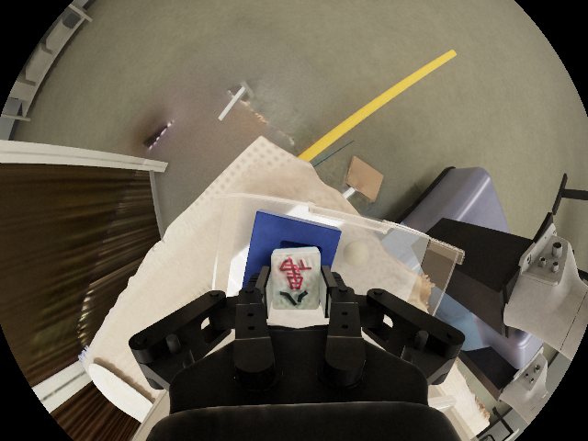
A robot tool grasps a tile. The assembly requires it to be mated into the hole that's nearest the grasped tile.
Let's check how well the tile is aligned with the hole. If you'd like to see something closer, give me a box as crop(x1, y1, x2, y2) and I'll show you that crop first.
crop(250, 220, 360, 330)
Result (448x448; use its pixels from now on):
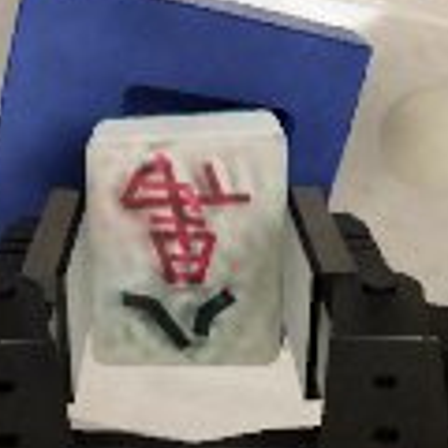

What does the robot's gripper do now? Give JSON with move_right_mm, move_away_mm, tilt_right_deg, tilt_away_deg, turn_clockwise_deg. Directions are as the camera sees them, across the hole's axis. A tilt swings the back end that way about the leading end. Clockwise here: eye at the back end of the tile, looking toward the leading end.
{"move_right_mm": 0.4, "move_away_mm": 0.0, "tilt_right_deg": 0, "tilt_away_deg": 3, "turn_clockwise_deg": 14}

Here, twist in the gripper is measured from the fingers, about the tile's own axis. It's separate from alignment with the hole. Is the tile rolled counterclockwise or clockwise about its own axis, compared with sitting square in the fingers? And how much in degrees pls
0°

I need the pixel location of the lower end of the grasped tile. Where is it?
[185, 220]

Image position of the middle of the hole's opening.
[186, 198]

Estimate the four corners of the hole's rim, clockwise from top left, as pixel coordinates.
[128, 74], [297, 113], [240, 310], [81, 275]

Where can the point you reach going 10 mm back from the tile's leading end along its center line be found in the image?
[185, 238]

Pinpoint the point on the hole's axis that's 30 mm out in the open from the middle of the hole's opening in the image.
[188, 259]

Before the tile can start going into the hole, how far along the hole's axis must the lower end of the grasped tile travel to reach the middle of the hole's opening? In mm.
12.2 mm
